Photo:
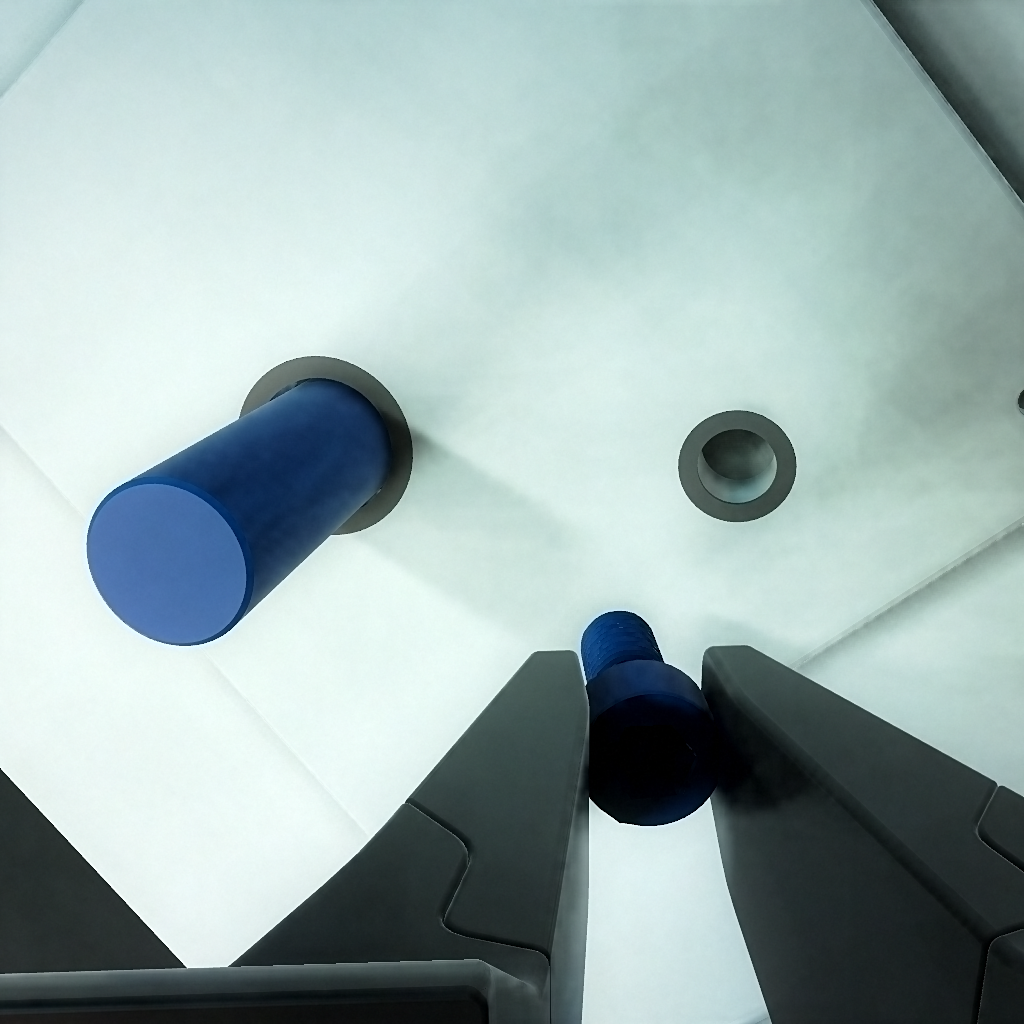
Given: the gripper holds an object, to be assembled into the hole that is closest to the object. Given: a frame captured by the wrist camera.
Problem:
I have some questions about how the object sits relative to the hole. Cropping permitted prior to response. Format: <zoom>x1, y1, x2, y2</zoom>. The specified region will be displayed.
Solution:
<zoom>330, 350, 830, 850</zoom>
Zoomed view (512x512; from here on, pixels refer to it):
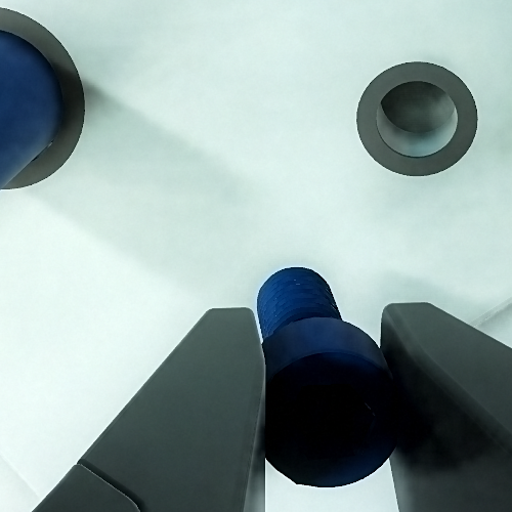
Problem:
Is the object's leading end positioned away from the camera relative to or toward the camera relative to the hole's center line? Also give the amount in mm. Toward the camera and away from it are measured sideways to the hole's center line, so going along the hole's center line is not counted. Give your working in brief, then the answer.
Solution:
Leading end at (294, 300), hole at (416, 120)
Gap along the axis ≈ 13.1 mm
Pushed straight in, it lands at (307, 254)
Its miss has a component of 153.2 px away from the camera
Scale that way ≈ 8.33 px/mm
Offset = 153.2 / 8.33 = 18.4 mm
=> 18.4 mm away
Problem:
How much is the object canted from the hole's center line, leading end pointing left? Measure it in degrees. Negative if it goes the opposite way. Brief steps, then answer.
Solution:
Leading end at (294, 300)
20 mm back along its center line: (317, 379)
If it were straight, that would be at (267, 392)
The difference has a component of 45.7 px right
At about 11.15 px/mm, that's 45.7 / 11.15 = 4.1 mm
Its tail end leans asin(4.1 / 20) = 12° that way, so its leading end points left
=> 12
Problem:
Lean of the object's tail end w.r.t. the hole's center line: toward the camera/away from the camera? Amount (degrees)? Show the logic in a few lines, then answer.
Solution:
Leading end at (294, 300)
20 mm back along its center line: (317, 379)
If it were straight, that would be at (267, 392)
The difference has a component of 20.0 px toward the camera
At about 9.78 px/mm, that's 20.0 / 9.78 = 2.0 mm
Its tail end leans asin(2.0 / 20) = 6° that way, so its leading end points away from the camera
=> 6 deg toward
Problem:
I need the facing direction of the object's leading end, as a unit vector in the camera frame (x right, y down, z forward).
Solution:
[-0.02, -0.25, 0.97]
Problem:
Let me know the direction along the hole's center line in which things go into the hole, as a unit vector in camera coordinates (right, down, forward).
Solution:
[0.20, -0.31, 0.93]
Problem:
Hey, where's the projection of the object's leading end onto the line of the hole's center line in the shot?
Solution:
(413, 155)
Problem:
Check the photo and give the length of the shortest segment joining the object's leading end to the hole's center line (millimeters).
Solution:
20.5
